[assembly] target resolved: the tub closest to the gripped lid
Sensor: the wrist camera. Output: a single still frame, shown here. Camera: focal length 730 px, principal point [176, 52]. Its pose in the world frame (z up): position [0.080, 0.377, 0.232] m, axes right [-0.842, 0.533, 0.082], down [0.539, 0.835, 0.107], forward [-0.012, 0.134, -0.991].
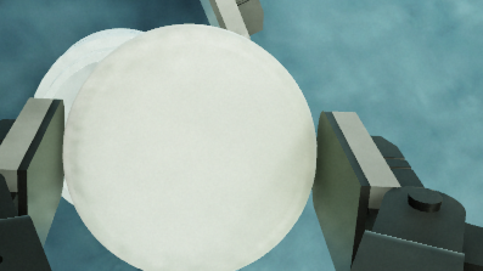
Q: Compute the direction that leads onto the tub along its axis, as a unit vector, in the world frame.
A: [0.00, 0.00, -1.00]
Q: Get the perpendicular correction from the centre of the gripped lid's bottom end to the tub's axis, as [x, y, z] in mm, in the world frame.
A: [13.7, -6.3, 0.0]
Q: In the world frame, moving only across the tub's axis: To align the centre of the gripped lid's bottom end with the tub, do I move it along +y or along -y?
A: -y
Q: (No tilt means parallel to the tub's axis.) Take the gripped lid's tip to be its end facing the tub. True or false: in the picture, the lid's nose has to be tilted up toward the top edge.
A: True
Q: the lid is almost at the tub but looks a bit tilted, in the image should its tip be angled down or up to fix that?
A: its tip should be angled up.
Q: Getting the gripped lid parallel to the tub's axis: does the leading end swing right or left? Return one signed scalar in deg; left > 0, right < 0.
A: 4
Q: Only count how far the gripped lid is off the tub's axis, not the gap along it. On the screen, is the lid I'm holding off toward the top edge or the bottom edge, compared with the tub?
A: top
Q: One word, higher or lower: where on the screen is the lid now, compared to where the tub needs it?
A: higher
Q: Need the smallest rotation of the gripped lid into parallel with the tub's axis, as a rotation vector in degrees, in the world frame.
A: [-5, -2, 0]
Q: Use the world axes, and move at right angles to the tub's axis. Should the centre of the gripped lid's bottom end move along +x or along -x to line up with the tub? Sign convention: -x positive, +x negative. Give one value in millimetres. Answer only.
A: -14
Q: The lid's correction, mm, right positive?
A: -15 mm
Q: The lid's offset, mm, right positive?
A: 15 mm
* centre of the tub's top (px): [122, 135]
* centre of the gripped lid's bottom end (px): [188, 145]
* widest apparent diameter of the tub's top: 173 px
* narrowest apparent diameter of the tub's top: 166 px
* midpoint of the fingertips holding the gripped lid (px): [190, 153]
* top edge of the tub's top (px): [121, 49]
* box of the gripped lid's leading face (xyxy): [67, 24, 309, 264]
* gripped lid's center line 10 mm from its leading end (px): [189, 153]
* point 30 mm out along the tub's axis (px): [123, 166]
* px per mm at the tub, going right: 3.9
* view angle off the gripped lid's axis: 10 degrees
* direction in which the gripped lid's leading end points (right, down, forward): [-0.01, -0.05, 1.00]
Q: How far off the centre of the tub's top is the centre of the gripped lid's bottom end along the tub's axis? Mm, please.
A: Unclear when looking along the axis: probably 10 to 30 mm. A side view would help.
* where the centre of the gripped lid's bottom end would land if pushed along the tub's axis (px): [180, 126]
